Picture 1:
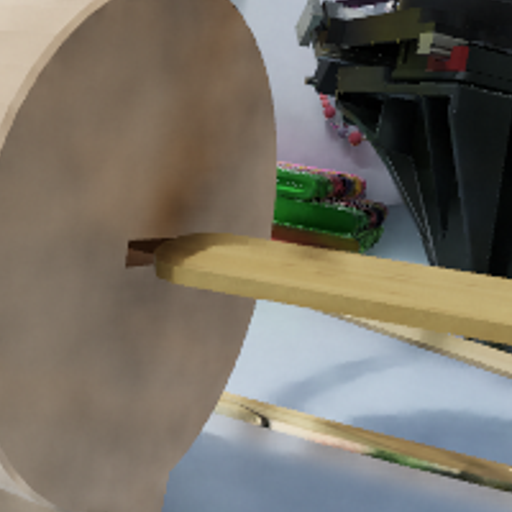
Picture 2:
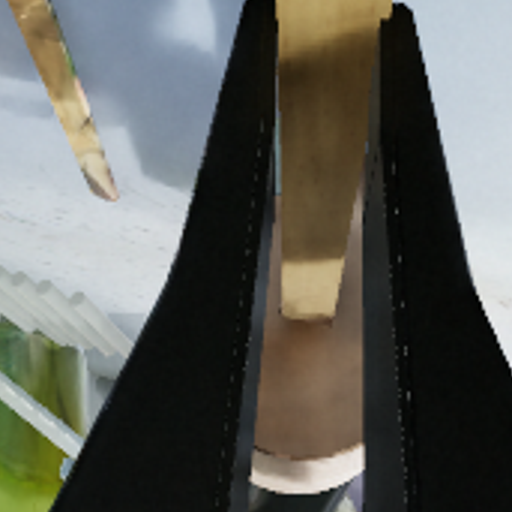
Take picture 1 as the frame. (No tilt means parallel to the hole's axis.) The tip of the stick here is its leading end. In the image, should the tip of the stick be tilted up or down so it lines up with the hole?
up

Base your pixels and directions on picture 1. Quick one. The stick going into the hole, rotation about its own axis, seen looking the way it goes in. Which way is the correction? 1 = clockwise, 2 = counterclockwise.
1

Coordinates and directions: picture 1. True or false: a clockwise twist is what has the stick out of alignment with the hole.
False

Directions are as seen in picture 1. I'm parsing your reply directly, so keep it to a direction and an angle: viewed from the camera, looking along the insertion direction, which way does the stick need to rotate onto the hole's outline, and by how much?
clockwise 15.3°
